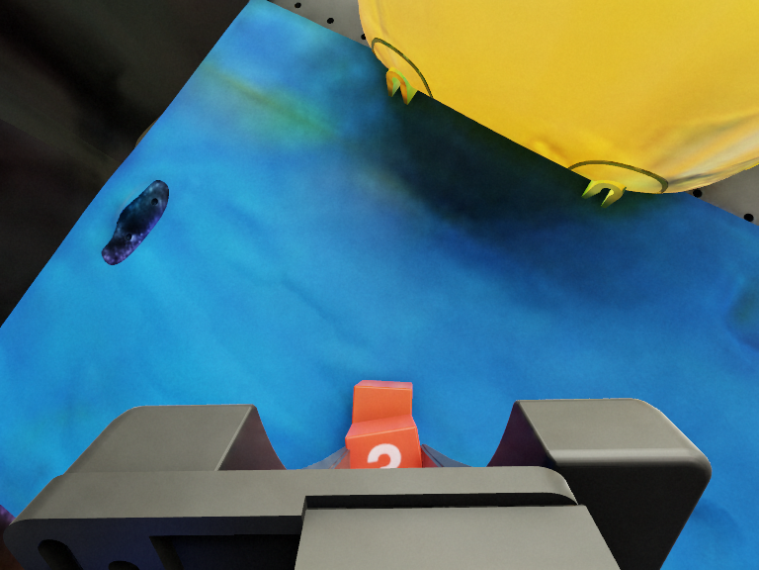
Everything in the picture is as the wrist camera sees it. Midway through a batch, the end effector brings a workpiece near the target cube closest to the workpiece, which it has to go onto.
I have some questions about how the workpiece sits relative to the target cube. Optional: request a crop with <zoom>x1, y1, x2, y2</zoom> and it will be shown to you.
<zoom>240, 340, 470, 570</zoom>
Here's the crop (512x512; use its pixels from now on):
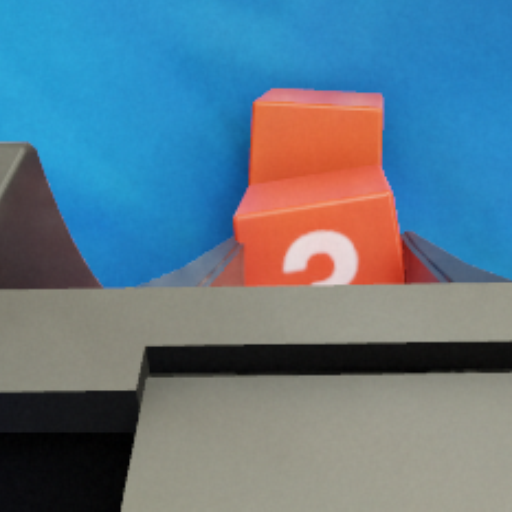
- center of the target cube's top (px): (314, 173)
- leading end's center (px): (324, 245)
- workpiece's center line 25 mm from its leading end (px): (324, 283)
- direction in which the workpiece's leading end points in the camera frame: [0.02, 0.20, 0.98]
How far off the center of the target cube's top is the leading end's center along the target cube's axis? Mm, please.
Can't tell exactly when looking along the axis: probably 0 to 11 mm. A side view would help.
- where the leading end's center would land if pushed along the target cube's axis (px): (325, 243)
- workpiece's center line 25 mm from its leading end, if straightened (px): (314, 287)
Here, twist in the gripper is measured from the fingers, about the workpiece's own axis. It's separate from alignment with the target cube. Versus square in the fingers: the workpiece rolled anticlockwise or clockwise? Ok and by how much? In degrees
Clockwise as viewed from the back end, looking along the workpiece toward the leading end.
anticlockwise, 7.9°
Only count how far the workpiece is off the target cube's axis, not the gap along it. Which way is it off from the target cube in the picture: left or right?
Right
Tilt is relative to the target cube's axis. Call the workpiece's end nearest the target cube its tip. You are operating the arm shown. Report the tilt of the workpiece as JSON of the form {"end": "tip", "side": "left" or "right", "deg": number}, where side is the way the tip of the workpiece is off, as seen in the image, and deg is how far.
{"end": "tip", "side": "left", "deg": 4.5}
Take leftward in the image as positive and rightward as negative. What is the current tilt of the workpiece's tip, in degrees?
4.5°
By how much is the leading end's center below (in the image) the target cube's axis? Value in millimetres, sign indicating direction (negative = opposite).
14
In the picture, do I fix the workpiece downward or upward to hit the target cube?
Fix it upward in the picture.
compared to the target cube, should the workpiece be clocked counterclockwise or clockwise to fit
clockwise
